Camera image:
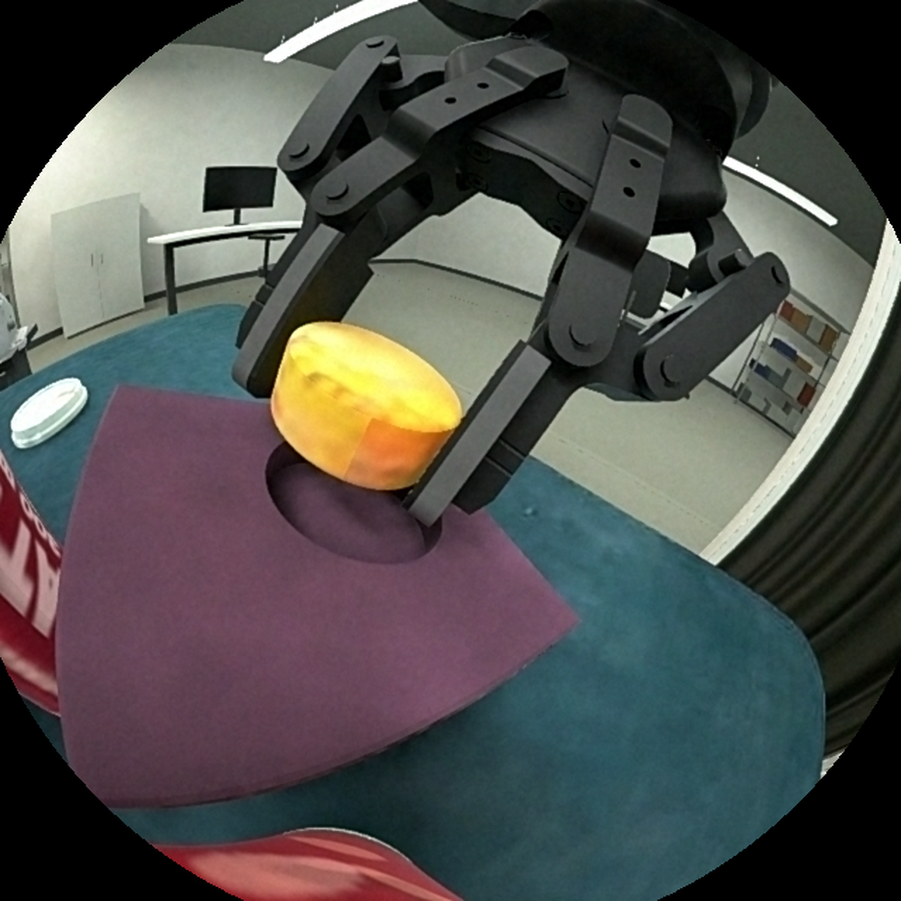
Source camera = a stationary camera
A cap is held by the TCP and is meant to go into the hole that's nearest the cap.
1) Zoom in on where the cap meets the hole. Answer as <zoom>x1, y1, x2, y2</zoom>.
<zoom>100, 290, 530, 720</zoom>
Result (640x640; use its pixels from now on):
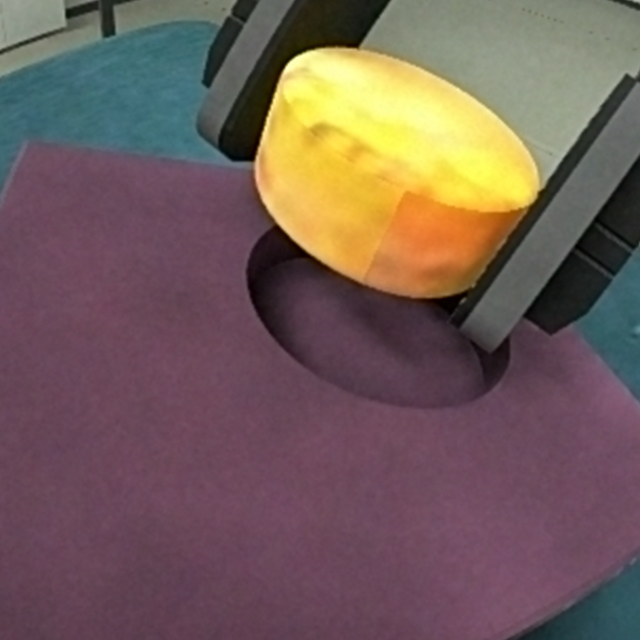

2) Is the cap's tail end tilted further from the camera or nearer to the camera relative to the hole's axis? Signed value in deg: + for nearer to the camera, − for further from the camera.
+8

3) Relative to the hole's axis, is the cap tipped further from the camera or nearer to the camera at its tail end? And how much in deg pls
8 degrees nearer

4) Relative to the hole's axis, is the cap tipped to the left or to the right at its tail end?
right

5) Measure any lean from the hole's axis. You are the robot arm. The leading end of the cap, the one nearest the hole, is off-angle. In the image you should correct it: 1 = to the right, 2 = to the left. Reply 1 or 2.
1

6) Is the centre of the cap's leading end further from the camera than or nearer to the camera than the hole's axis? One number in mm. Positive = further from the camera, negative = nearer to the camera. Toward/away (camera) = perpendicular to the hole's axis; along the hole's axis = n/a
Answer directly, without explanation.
+3.3

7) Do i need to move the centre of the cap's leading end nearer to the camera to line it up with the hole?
yes
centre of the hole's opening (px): (385, 295)
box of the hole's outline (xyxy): [246, 214, 510, 408]
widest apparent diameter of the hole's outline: 282 px
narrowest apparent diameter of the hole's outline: 168 px
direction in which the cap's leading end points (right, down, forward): [-0.51, 0.71, 0.49]
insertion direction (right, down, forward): [-0.47, 0.80, 0.38]
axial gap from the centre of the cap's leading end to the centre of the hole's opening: 12.4 mm
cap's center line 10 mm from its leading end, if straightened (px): (404, 145)
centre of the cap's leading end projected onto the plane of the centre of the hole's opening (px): (352, 268)
